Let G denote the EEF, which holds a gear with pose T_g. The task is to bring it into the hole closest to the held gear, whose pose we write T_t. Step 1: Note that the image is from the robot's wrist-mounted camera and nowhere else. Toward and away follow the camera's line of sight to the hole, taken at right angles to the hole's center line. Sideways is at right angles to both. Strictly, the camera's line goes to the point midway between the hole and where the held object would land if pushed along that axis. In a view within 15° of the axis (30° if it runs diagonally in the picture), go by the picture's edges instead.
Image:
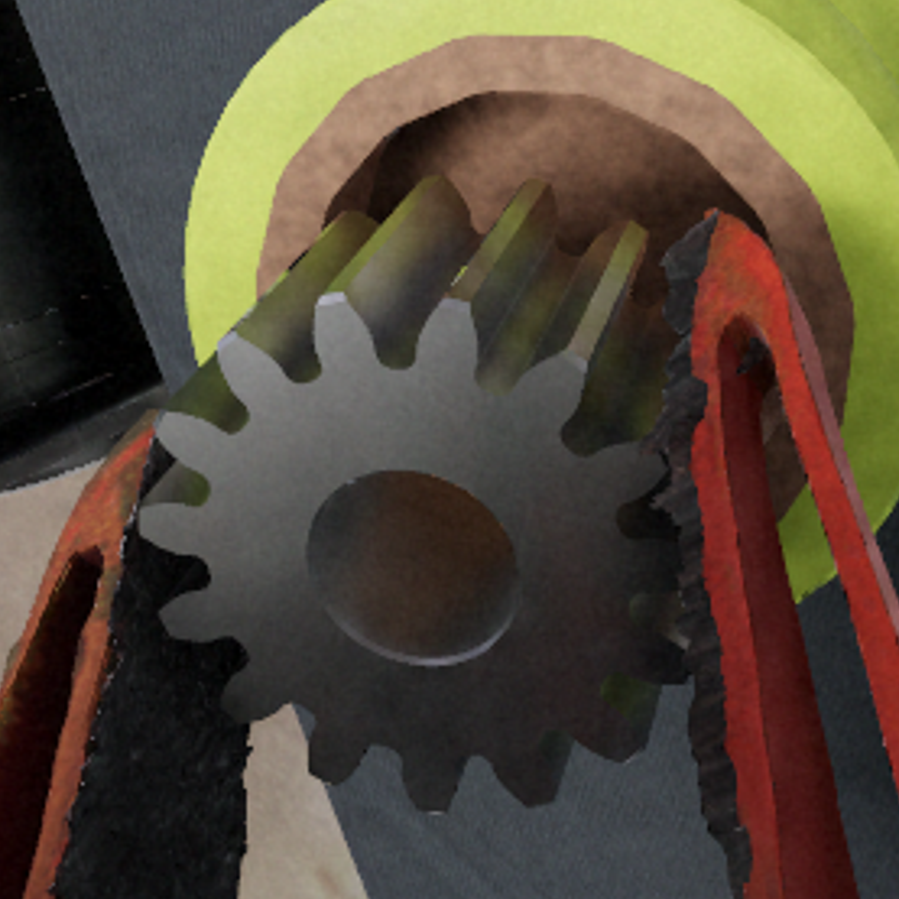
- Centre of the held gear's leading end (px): [499, 407]
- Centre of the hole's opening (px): [545, 328]
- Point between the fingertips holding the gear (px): [459, 404]
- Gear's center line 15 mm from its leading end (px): [451, 496]
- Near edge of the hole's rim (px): [659, 122]
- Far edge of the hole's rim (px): [443, 512]
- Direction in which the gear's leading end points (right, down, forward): [0.20, -0.32, 0.93]
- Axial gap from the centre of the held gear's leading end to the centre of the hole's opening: 7 mm
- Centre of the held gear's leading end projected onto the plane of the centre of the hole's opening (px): [519, 372]
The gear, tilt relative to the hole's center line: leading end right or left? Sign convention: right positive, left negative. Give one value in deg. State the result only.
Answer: -0.4
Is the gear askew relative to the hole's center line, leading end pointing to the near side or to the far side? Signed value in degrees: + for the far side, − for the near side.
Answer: 0.3
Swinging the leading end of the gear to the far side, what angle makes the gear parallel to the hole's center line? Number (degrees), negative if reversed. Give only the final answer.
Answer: -0.3
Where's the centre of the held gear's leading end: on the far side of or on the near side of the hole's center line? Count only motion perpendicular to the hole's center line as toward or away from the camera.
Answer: Far side
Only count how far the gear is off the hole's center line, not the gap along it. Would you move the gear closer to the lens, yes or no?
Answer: Yes
